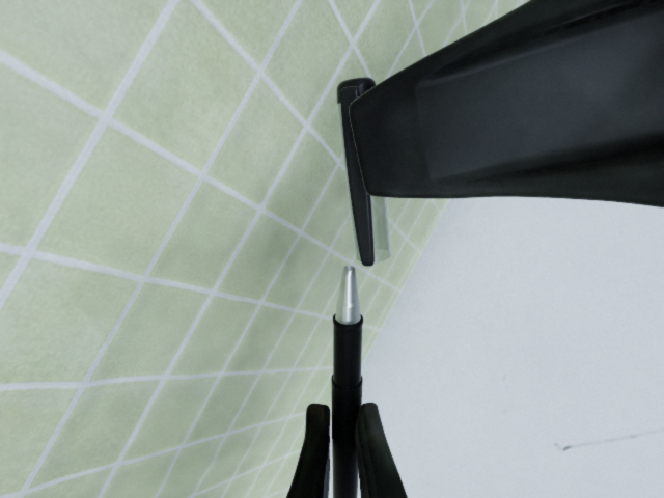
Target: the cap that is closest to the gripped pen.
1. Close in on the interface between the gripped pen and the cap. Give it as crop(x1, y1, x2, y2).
crop(280, 230, 420, 370)
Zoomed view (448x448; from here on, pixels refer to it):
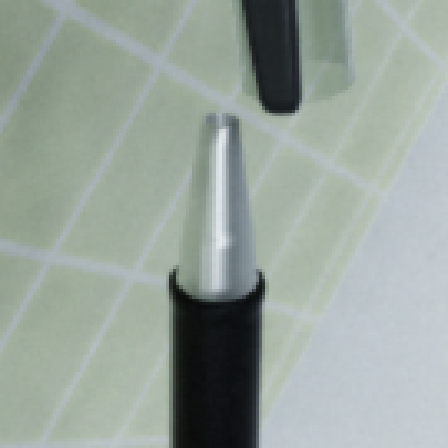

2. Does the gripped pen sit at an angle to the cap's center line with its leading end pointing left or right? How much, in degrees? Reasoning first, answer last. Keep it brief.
Leading end at [219, 119]
20 mm back along its center line: [216, 324]
If it were straight, that would be at [246, 324]
The difference has a component of 30.2 px left
At about 11.34 px/mm, that's 30.2 / 11.34 = 2.7 mm
Its tail end leans asin(2.7 / 20) = 8° that way, so its leading end points right
Final answer: 8° right

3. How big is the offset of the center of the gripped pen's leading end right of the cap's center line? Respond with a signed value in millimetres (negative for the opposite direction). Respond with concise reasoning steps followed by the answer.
Leading end at [219, 119], cap at [298, 81]
Gap along the axis ≈ 0.5 mm
Pushed straight in, it lands at [219, 113]
Its miss has a component of 82.5 px left
Scale that way ≈ 12.03 px/mm
Offset = 82.5 / 12.03 = 6.9 mm
Final answer: -6.9

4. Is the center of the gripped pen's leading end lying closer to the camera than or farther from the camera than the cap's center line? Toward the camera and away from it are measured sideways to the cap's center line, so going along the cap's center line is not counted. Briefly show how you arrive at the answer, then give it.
Leading end at [219, 119], cap at [298, 81]
Gap along the axis ≈ 0.5 mm
Pushed straight in, it lands at [219, 113]
Its miss has a component of 23.2 px closer to the camera
Scale that way ≈ 4.77 px/mm
Offset = 23.2 / 4.77 = 4.9 mm
Final answer: Closer
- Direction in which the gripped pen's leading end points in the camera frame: [0.00, -0.93, -0.38]
